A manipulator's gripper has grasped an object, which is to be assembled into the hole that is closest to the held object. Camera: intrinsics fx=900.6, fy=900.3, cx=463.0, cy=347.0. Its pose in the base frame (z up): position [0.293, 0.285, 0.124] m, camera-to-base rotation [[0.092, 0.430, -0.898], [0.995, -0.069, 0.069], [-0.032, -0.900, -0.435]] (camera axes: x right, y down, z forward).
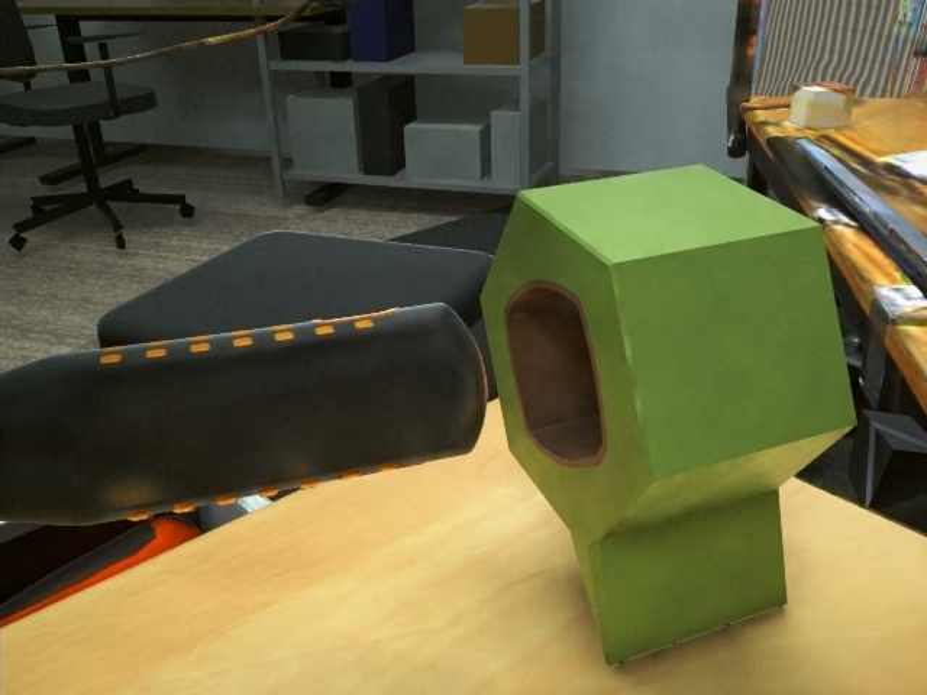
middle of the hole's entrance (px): (550, 373)
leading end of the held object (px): (480, 374)
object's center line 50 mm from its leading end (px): (181, 424)
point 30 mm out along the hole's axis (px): (390, 409)
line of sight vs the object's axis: 73°
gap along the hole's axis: 13.3 mm
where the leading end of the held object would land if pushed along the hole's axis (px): (549, 359)
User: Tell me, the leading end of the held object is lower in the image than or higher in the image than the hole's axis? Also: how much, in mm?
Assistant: higher, 2.6 mm
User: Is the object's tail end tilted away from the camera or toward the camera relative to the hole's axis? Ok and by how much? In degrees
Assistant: away, 3°
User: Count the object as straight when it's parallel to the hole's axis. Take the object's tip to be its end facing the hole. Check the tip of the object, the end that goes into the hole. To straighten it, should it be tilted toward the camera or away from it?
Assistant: Away from it
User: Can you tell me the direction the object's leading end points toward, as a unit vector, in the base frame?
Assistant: [-0.23, 0.97, -0.02]
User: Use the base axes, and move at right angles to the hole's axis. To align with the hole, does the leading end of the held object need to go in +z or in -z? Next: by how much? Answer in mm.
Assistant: -z, 2.7 mm
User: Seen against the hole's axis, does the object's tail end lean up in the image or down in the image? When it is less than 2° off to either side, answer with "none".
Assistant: up
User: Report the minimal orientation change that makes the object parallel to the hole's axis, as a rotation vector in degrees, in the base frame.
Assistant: [1, 0, 4]
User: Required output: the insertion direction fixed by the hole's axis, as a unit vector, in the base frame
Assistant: [-0.29, 0.96, 0.00]
